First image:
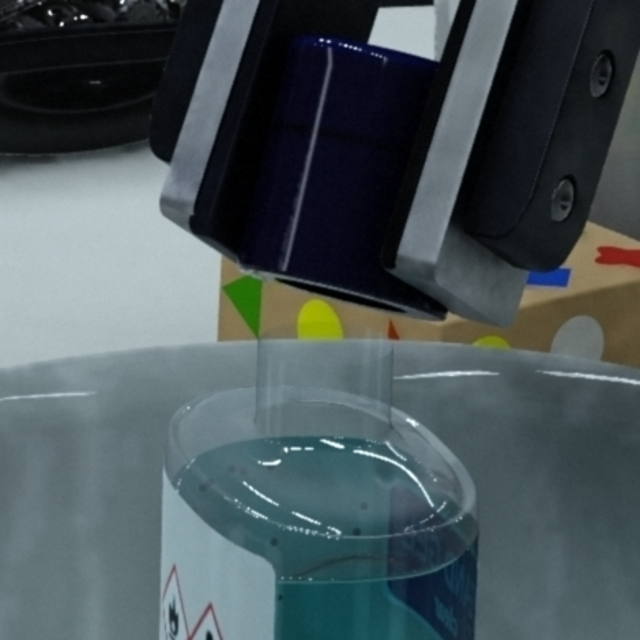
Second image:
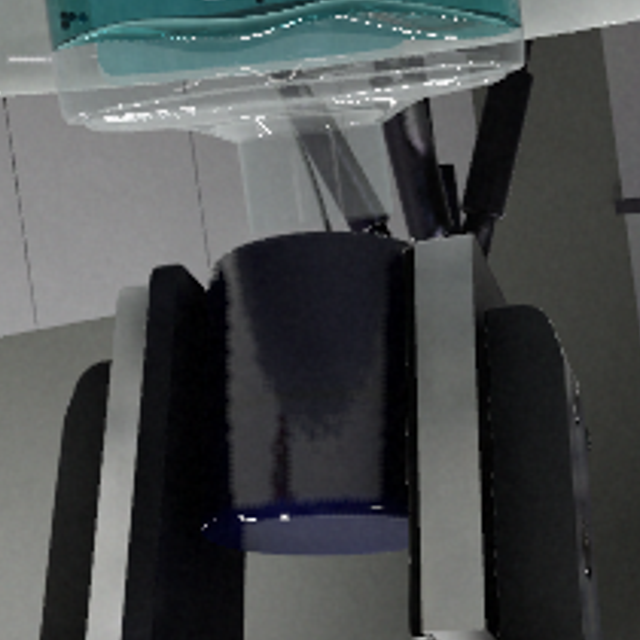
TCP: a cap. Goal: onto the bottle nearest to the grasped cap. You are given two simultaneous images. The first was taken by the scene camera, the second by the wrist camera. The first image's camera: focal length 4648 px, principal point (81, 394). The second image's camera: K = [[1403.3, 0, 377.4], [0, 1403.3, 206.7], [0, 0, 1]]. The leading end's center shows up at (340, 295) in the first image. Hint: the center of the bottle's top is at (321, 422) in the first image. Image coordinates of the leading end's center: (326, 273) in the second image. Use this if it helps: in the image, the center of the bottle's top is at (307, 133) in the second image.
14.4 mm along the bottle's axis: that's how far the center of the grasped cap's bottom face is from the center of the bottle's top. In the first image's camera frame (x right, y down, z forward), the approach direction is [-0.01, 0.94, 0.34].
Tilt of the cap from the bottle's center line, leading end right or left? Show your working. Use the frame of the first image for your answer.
Leading end at (340, 295)
20 mm back along its center line: (384, 120)
If it were straight, that would be at (345, 121)
The difference has a component of 39.9 px right
At about 9.14 px/mm, that's 39.9 / 9.14 = 4.4 mm
Its rear end leans asin(4.4 / 20) = 13° that way, so its leading end points left
So: Left

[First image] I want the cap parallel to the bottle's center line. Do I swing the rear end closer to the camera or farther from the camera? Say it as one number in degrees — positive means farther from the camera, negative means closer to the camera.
-22

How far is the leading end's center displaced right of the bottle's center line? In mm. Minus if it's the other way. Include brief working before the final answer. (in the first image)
Leading end at (340, 295), bottle at (321, 422)
Gap along the axis ≈ 14.4 mm
Pushed straight on, it lands at (336, 418)
Its miss has a component of 15.6 px right
Scale that way ≈ 9.01 px/mm
Offset = 15.6 / 9.01 = 1.7 mm
So: 1.7

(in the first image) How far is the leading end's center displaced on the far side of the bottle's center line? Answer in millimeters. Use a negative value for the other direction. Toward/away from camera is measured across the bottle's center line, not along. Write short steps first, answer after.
The first image: leading end at (340, 295), bottle at (321, 422)
The second image: leading end at (326, 273), bottle at (307, 133)
Let g be the gap along the axis, d the offset away from the first image's camera, and s the offset to the right in the first image
s ≈ 1.7 mm
In the first image it looks 14.1 mm out along the axis: 0.94 g + 0.34 d = 14.1
In the second image it looks 0.0 mm across the axis (right is positive): -0.73 d + 0.69 s = 0.0
Solving: g = 14.4 mm, d = 1.6 mm
So: 1.6
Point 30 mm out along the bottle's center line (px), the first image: (328, 163)
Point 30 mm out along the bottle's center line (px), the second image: (347, 420)
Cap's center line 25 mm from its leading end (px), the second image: (329, 520)
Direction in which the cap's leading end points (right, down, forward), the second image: [-0.02, -0.92, 0.39]
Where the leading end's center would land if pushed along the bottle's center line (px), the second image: (307, 133)
